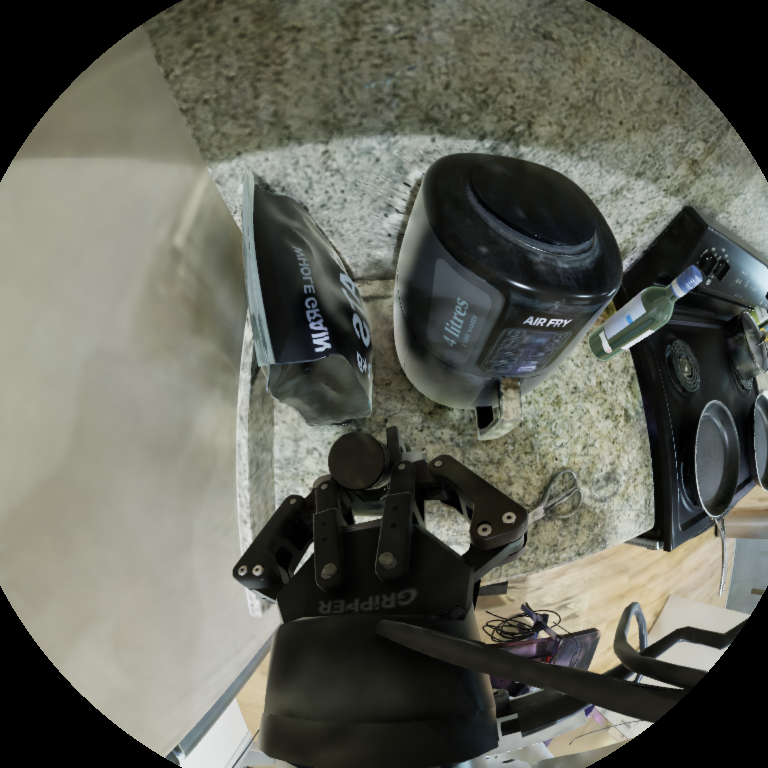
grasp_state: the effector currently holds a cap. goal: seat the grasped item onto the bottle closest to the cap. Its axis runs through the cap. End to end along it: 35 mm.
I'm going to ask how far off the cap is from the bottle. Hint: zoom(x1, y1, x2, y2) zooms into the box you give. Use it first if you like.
zoom(290, 410, 410, 530)
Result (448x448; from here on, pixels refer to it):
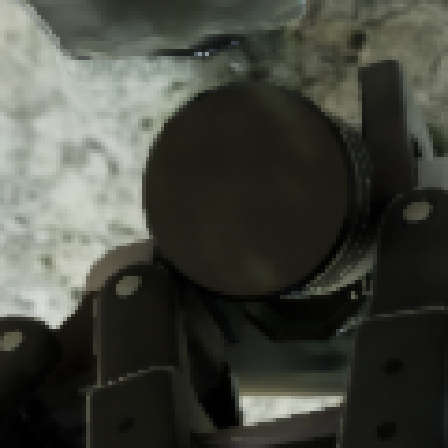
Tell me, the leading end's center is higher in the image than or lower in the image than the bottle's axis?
higher
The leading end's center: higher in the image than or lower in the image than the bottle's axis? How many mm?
13 mm higher
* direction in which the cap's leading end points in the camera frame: [0.19, 0.31, 0.93]
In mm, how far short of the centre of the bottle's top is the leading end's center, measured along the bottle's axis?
Hard to tell from nearly end-on: probably 13 to 34 mm. A look from the side would help.
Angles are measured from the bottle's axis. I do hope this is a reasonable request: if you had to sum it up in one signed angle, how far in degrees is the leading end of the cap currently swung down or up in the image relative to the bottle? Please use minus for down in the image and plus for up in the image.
-1.8°
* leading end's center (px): (305, 203)
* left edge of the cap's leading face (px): (216, 202)
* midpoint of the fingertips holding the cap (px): (299, 132)
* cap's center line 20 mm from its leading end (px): (273, 196)
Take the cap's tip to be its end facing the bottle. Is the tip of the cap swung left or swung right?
It's swung right.
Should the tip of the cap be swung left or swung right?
It should be swung left.
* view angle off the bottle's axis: 4.5°
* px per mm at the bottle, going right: 5.6
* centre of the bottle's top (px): (296, 276)
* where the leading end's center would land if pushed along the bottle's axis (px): (310, 204)
